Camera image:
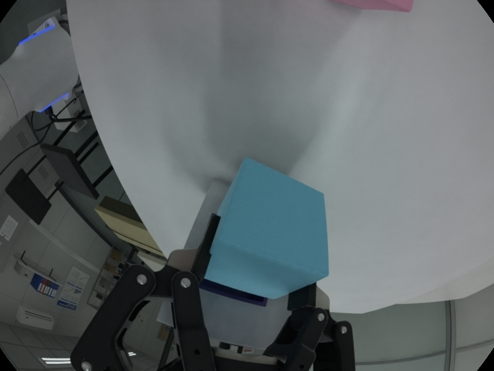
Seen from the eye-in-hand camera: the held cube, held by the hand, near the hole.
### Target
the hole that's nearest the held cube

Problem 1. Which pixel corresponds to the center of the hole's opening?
(237,259)
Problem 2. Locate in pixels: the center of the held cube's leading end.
(244,252)
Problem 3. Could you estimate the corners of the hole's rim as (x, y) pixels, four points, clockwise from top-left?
(214,216), (275,238), (263,302), (191,280)
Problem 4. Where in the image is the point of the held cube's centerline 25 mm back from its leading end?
(258,239)
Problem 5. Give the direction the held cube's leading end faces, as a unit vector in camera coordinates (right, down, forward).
[-0.37, 0.62, 0.69]
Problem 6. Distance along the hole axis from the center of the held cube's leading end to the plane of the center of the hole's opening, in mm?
21 mm
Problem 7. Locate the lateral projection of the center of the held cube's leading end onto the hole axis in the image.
(244,251)
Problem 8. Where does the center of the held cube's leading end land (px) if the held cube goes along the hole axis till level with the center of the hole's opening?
(237,259)
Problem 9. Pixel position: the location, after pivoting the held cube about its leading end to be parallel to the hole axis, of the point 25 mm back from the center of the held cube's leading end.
(256,241)
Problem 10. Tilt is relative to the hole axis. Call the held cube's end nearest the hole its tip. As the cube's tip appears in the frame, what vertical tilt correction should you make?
Tip tilted up
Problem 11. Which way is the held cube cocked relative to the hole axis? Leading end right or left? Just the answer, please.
Left
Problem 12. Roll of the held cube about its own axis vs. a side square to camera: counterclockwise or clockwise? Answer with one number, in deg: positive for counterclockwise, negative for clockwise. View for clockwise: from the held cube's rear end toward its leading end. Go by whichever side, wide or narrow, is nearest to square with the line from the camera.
+29
